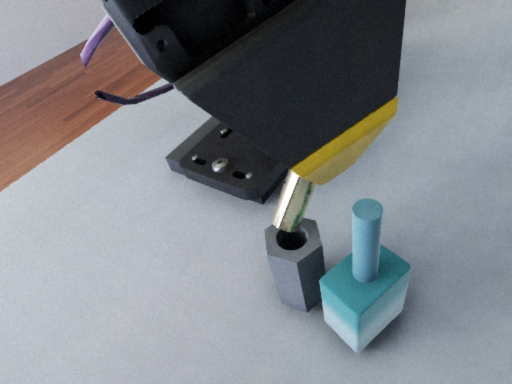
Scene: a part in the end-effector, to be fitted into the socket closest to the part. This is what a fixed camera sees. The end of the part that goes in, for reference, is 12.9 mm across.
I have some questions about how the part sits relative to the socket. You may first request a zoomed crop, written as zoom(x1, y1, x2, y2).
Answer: zoom(250, 140, 360, 250)
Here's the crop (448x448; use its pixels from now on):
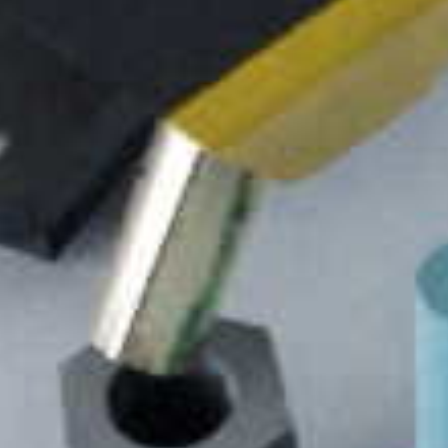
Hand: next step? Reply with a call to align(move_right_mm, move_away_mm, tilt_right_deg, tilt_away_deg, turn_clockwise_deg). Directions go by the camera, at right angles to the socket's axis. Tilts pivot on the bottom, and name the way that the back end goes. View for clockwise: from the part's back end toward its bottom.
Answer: align(1.8, -2.8, -30, -21, 0)
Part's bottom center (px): [141, 342]
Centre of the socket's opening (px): [170, 395]
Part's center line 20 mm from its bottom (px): [208, 172]
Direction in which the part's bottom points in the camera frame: [-0.30, 0.88, 0.37]
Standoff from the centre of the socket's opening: 6.1 mm
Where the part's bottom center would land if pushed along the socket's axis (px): [149, 378]
